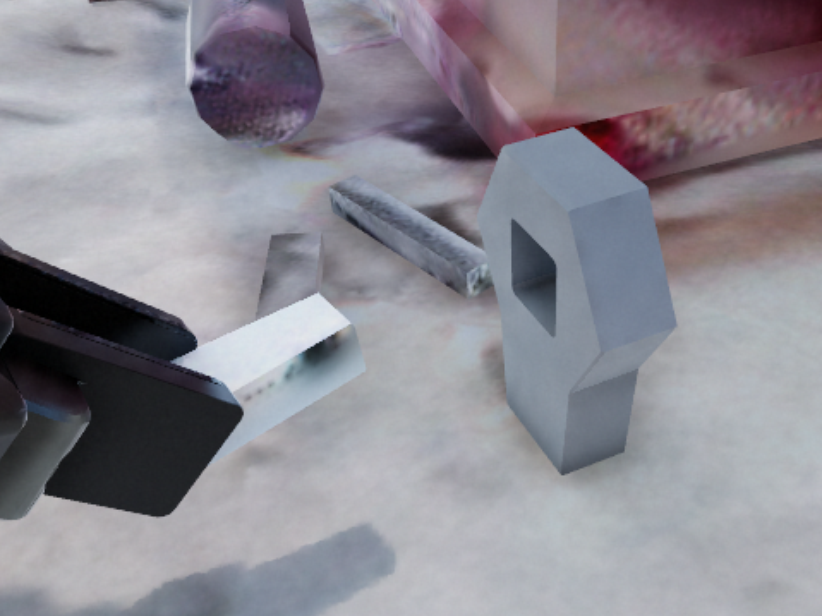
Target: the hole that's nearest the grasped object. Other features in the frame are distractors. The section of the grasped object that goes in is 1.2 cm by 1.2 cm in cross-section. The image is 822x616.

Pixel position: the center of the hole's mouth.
(532, 278)

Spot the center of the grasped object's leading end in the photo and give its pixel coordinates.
(345, 330)

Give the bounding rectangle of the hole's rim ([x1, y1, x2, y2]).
[510, 215, 556, 340]

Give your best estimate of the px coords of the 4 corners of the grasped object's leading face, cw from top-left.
(322, 287), (353, 322), (367, 373), (337, 338)

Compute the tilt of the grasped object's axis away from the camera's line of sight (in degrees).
77

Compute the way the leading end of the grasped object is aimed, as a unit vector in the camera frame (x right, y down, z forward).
[0.82, -0.47, 0.33]

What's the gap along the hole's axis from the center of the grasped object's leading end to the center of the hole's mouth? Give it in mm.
35.9 mm

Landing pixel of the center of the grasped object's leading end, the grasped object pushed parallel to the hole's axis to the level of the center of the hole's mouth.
(534, 270)

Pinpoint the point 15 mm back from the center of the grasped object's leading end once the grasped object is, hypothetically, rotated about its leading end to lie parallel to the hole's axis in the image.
(258, 358)

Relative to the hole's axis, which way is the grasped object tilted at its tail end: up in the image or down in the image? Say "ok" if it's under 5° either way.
down

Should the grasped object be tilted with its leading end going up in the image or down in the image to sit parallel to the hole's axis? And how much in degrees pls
10° down

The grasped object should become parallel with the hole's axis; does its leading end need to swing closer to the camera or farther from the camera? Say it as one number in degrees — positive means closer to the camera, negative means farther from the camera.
2

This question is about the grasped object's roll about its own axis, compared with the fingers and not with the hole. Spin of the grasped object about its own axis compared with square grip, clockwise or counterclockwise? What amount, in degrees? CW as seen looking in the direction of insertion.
1° clockwise
